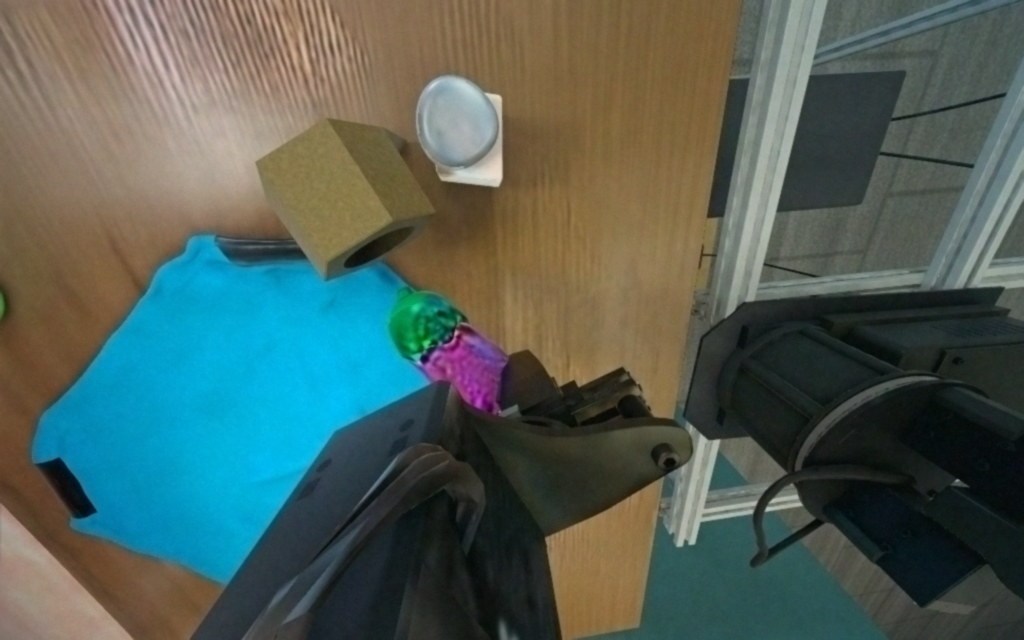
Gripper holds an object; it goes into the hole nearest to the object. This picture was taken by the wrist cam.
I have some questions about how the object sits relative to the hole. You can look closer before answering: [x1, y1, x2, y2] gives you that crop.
[260, 170, 560, 470]
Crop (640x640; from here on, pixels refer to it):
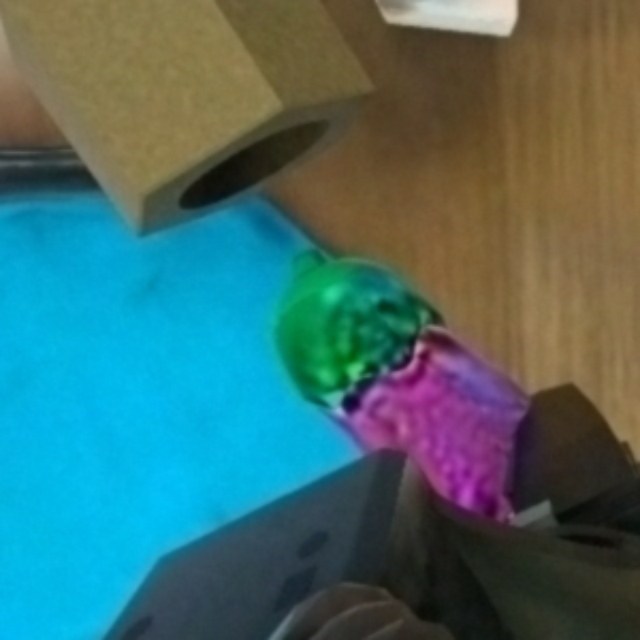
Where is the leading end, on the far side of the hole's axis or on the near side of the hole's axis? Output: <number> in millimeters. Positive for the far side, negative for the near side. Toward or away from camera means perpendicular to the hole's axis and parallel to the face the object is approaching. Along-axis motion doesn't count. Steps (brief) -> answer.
Leading end at (299, 251), hole at (257, 165)
Gap along the axis ≈ 16.9 mm
Pushed straight in, it lands at (242, 165)
Its miss has a component of 7.2 px to the near side
Scale that way ≈ 1.35 px/mm
Offset = 7.2 / 1.35 = 5.3 mm
Final answer: -5.3
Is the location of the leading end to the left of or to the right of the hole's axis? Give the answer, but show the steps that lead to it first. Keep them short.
Leading end at (299, 251), hole at (257, 165)
Gap along the axis ≈ 16.9 mm
Pushed straight in, it lands at (242, 165)
Its miss has a component of 13.3 px left
Scale that way ≈ 5.98 px/mm
Offset = 13.3 / 5.98 = 2.2 mm
Final answer: left
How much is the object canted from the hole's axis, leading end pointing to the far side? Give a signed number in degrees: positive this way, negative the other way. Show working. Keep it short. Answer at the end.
Leading end at (299, 251)
50 mm back along its center line: (457, 484)
If it were straight, that would be at (457, 485)
The difference has a component of 0.7 px to the far side
At about 1.56 px/mm, that's 0.7 / 1.56 = 0.4 mm
Its tail end leans asin(0.4 / 50) = 0° that way
Final answer: 0
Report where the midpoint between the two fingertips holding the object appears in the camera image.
(470, 471)
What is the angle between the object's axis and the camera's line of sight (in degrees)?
85°
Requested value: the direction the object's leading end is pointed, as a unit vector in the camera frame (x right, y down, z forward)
[-0.52, -0.84, -0.16]
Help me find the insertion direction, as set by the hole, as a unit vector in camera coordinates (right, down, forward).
[-0.52, -0.84, -0.16]
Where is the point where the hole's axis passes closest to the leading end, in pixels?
(312, 247)
